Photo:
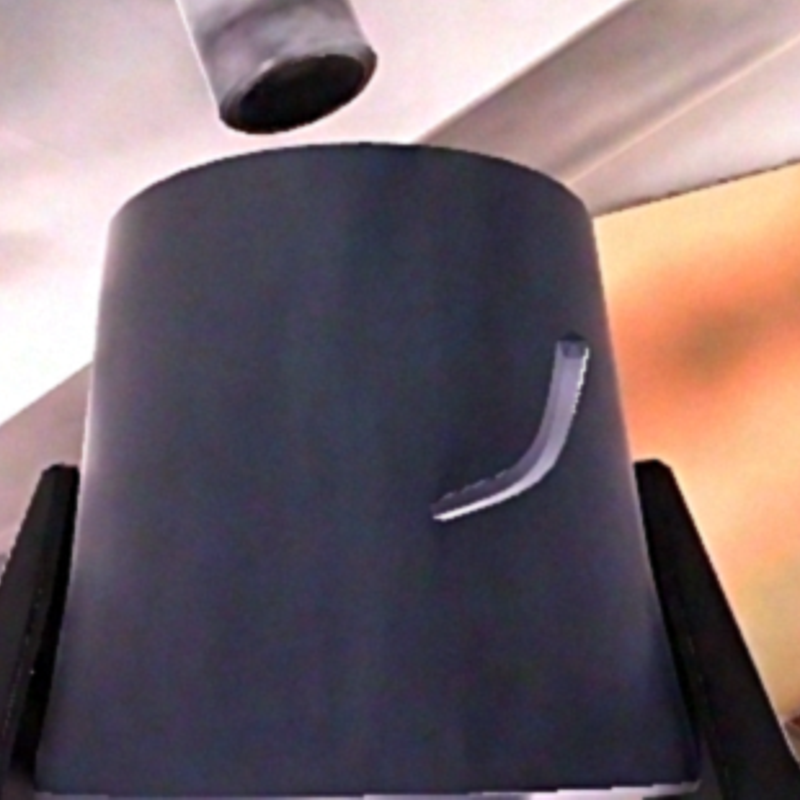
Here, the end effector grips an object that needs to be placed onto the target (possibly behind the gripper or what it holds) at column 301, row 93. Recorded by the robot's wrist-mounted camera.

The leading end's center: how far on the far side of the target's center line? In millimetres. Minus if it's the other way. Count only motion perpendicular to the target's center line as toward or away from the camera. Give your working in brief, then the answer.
Leading end at (348,246), target at (301,93)
Gap along the axis ≈ 13.9 mm
Pushed straight on, it lands at (304,137)
Its miss has a component of 42.0 px away from the camera
Scale that way ≈ 3.76 px/mm
Offset = 42.0 / 3.76 = 11.2 mm
So: 11.2

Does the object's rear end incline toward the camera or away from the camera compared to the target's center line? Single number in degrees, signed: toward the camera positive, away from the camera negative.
5

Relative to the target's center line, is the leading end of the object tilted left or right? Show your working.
Leading end at (348,246)
50 mm back along its center line: (365,788)
If it were straight, that would be at (549,747)
The difference has a component of 184.7 px left
At about 11.35 px/mm, that's 184.7 / 11.35 = 16.3 mm
Its rear end leans asin(16.3 / 50) = 19° that way, so its leading end points right
So: Right

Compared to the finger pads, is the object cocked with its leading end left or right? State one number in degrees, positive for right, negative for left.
0
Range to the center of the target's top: 12.4 cm
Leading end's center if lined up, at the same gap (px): (348,209)
